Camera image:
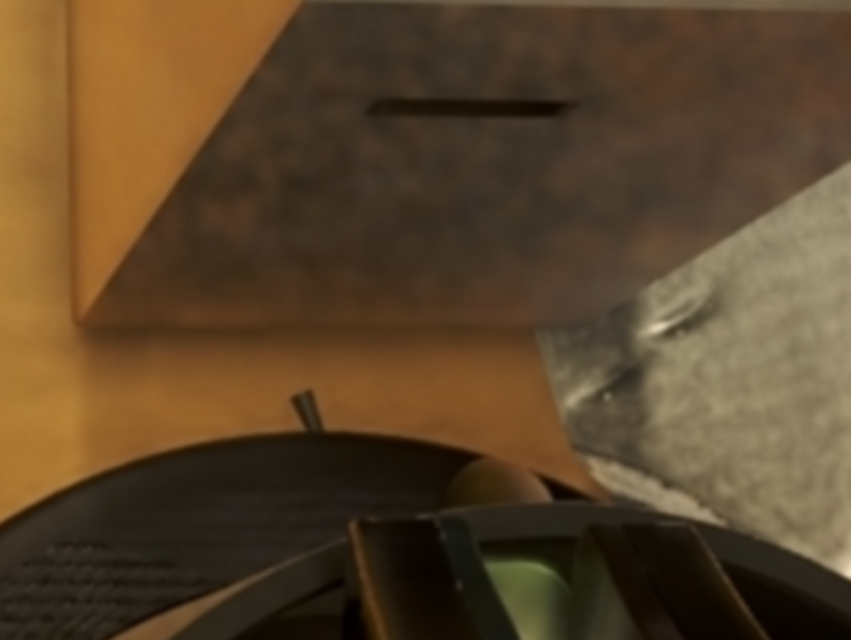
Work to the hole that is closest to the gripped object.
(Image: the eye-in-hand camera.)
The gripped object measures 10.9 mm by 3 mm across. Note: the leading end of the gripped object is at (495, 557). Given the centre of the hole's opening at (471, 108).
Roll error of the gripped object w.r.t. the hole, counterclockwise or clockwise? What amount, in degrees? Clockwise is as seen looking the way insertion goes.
Counterclockwise, 14.3 deg
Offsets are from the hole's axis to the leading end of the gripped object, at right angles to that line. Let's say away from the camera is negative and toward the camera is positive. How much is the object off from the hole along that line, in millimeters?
-3 mm
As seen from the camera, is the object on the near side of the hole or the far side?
far
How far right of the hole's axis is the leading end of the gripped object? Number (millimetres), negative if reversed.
0
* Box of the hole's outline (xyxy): [374, 98, 570, 117]
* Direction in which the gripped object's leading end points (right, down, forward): [-0.01, -0.99, 0.10]
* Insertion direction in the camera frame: [-0.02, -0.99, 0.11]
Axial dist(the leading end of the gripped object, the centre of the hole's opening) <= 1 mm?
No
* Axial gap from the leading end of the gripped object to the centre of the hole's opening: 28 mm
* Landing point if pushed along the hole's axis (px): (479, 122)
